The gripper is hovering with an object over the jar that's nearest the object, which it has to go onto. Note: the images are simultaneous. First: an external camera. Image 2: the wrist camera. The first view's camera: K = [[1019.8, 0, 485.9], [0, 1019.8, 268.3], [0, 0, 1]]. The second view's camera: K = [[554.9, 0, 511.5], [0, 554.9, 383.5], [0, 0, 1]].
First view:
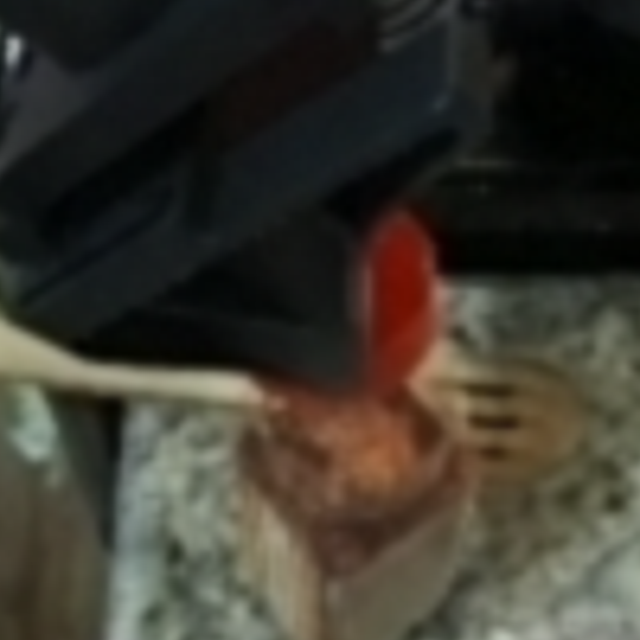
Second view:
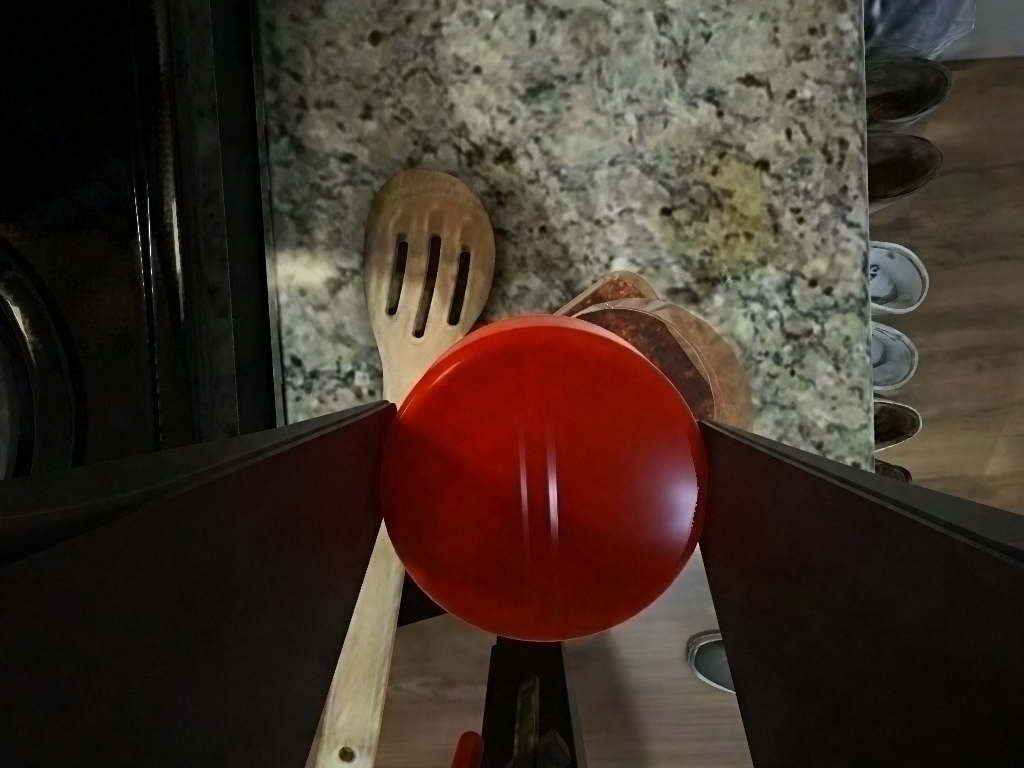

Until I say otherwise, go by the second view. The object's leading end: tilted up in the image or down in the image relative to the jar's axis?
Up

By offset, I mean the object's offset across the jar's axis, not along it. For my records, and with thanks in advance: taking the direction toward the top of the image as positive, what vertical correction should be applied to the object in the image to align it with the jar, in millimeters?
+6.9 mm

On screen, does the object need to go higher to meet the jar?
Yes
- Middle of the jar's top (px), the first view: [360, 389]
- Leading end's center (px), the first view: [335, 316]
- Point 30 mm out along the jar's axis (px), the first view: [364, 325]
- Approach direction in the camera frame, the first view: [-0.13, 0.61, 0.79]
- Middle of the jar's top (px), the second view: [633, 419]
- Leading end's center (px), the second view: [540, 454]
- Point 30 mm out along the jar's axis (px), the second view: [669, 438]
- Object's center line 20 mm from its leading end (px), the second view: [543, 491]
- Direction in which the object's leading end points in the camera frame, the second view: [0.02, -0.18, 0.98]
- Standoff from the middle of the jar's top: 4.8 mm
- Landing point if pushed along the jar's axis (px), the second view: [539, 451]
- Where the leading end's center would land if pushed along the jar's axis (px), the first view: [335, 326]

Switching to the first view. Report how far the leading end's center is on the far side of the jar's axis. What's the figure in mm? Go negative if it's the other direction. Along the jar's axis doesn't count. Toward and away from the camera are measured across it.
19.5

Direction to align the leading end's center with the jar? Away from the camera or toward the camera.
Toward

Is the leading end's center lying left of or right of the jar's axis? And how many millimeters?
Left, 7.5 mm
